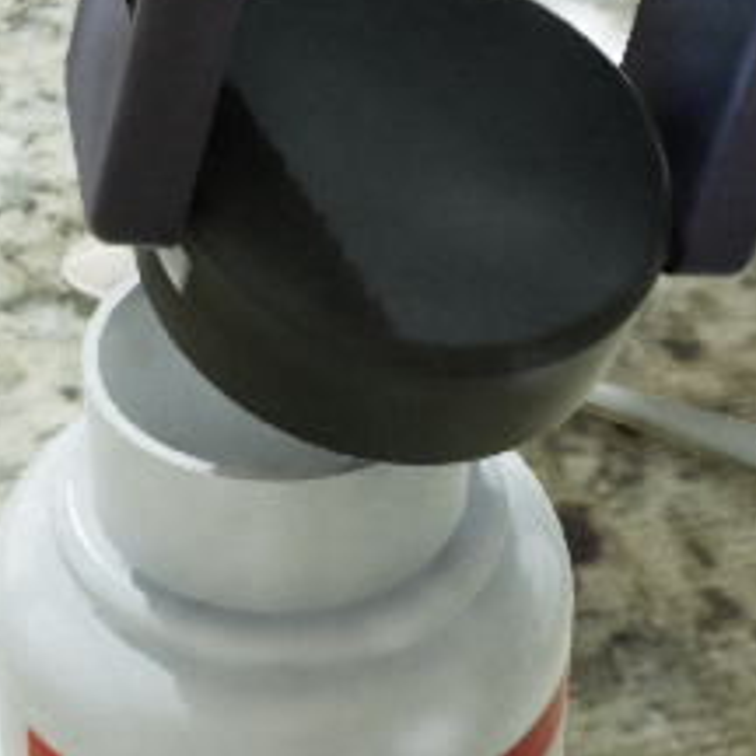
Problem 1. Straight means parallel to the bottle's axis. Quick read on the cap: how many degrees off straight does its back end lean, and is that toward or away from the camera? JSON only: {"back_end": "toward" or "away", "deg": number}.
{"back_end": "toward", "deg": 16}

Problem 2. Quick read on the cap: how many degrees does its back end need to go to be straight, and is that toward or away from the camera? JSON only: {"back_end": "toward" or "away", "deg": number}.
{"back_end": "away", "deg": 16}

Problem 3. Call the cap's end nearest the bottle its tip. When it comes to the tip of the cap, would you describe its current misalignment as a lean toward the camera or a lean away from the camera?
Away

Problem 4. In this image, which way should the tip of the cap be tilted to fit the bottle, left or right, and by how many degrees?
Right, 13 degrees

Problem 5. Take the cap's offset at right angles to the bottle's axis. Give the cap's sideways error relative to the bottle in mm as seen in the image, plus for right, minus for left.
+8.1 mm

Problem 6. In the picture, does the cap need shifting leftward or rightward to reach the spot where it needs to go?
It needs shifting leftward.

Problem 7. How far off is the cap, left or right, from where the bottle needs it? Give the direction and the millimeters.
8.1 mm right

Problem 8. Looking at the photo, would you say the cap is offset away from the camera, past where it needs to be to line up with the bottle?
Yes

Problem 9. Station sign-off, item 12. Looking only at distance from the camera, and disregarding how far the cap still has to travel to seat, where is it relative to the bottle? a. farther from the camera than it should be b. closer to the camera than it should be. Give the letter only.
a

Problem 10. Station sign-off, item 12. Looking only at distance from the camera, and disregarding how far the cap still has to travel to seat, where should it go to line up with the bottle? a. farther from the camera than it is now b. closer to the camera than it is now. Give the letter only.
b
